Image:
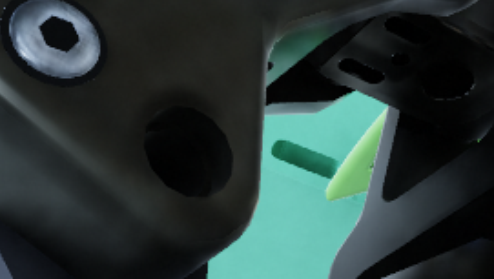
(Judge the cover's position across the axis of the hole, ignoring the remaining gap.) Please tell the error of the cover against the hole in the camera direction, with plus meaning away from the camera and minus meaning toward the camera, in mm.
-18.0 mm

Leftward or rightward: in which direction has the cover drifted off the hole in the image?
Rightward

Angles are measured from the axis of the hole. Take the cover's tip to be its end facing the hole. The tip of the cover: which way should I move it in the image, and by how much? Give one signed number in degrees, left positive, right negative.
-27°

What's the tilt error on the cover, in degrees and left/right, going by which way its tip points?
27° left
